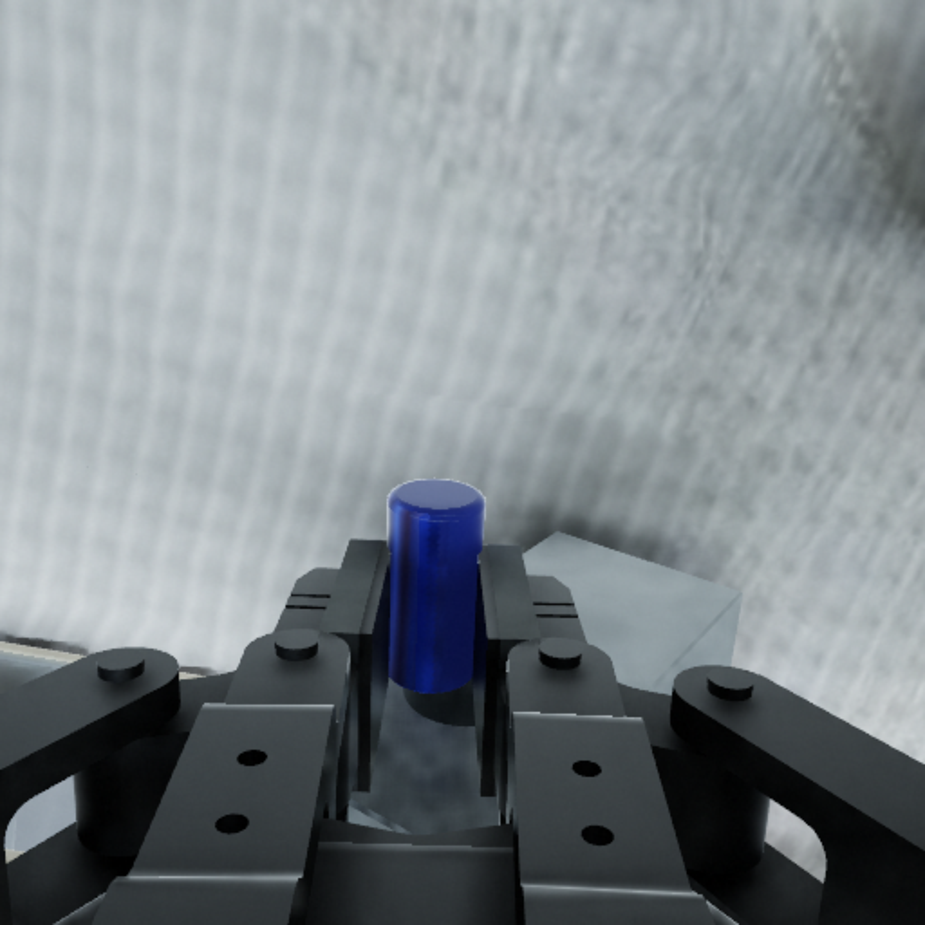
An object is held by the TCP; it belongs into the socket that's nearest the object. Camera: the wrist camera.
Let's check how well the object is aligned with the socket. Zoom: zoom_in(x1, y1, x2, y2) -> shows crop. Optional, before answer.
zoom_in(210, 400, 610, 800)
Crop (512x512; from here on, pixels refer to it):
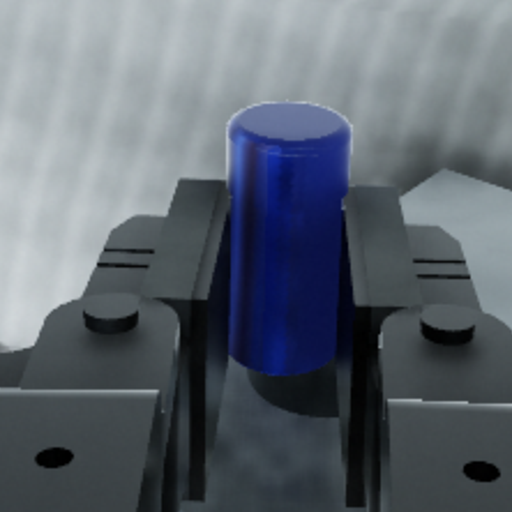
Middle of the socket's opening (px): (323, 370)
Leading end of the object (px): (281, 344)
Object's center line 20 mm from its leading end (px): (287, 199)
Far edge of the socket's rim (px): (323, 328)
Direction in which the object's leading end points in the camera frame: [-0.04, 0.94, 0.34]
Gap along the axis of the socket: 4.5 mm

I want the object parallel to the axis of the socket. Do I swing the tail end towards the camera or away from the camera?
Towards
